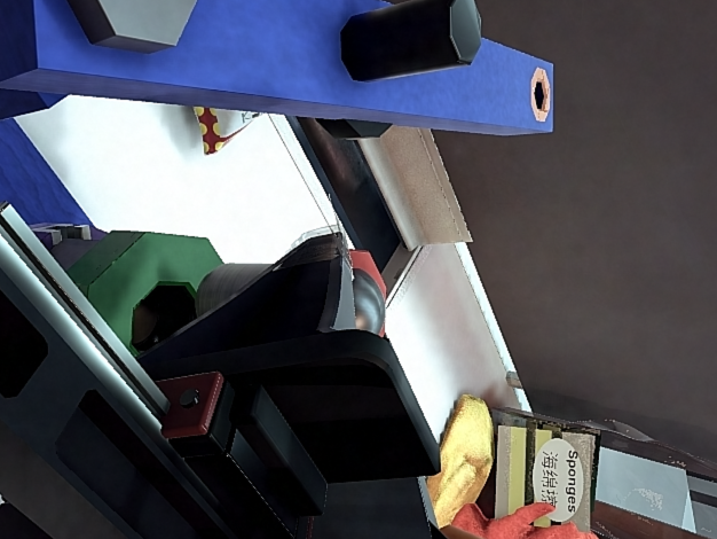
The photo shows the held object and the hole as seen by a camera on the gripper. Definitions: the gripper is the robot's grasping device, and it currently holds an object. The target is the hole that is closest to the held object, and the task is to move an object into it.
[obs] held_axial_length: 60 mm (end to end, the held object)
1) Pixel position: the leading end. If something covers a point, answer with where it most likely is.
(218, 301)

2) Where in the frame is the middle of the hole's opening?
(169, 324)

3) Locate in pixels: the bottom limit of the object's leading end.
(212, 335)

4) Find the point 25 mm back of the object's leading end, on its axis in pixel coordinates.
(277, 305)

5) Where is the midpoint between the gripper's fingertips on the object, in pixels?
(342, 289)

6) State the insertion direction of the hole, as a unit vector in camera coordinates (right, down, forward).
[-0.74, -0.03, 0.67]

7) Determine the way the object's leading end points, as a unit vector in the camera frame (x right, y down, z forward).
[-0.78, 0.03, 0.63]

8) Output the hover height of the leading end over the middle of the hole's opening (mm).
18

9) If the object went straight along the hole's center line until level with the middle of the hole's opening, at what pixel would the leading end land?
(184, 294)

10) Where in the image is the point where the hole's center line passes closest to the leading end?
(203, 333)

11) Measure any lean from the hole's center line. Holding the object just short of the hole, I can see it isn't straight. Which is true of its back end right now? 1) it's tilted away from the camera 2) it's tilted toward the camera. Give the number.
1

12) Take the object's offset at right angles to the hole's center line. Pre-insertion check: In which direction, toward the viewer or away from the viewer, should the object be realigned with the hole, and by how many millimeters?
Toward the viewer, 3 mm

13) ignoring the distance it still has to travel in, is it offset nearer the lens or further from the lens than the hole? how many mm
further from the lens, 3 mm

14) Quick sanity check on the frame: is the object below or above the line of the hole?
Above

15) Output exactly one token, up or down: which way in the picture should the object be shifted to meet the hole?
down

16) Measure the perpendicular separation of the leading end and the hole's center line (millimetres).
11
